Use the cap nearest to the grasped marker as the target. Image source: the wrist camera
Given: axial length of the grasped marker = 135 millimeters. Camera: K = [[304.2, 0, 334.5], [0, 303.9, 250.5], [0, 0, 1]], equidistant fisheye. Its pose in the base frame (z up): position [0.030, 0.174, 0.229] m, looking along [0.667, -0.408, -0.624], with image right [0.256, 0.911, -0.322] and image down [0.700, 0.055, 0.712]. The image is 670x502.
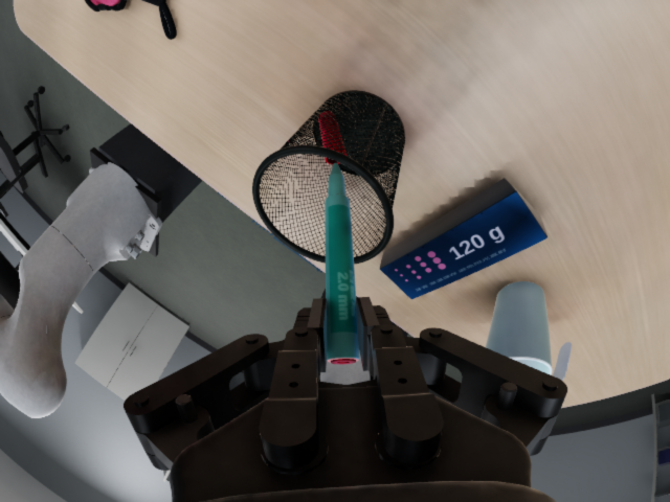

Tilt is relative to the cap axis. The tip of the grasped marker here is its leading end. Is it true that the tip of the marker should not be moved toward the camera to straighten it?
No
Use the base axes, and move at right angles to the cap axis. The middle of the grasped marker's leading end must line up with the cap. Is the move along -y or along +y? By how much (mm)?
0 mm
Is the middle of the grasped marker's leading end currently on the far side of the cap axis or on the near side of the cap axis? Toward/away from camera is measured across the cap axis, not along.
near side
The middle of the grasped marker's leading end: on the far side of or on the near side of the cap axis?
near side
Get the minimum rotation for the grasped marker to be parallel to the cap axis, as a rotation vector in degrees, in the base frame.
[-5, 13, -2]
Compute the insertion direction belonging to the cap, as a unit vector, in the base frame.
[-0.49, -0.34, -0.80]
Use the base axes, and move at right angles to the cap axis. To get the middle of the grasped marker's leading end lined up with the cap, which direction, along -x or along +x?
+x
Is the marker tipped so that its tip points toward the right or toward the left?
Its tip points toward the right.
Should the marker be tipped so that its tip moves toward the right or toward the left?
Its tip should move toward the left.
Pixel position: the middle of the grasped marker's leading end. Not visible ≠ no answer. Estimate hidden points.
(335, 164)
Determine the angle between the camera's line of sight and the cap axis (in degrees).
55
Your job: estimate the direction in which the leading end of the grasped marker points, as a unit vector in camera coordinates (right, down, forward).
[-0.03, -0.86, 0.50]
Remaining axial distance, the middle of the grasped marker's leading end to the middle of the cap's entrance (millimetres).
8 mm
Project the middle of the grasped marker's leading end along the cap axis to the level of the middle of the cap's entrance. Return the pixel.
(333, 155)
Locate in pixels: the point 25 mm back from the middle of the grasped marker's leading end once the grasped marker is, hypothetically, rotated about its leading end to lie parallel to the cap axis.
(342, 193)
